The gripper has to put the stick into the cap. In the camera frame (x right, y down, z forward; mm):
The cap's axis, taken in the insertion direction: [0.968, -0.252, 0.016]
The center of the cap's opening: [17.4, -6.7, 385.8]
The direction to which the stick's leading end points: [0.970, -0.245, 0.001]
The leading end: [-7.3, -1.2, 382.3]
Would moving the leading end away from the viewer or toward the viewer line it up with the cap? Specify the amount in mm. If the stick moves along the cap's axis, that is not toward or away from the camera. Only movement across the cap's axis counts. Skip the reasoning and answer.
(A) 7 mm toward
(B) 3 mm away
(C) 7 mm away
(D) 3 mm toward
B
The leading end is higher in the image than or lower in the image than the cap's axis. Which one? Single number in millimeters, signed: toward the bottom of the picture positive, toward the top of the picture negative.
-1
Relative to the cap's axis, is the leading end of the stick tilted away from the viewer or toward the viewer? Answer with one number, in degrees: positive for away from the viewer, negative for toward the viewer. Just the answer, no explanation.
-1
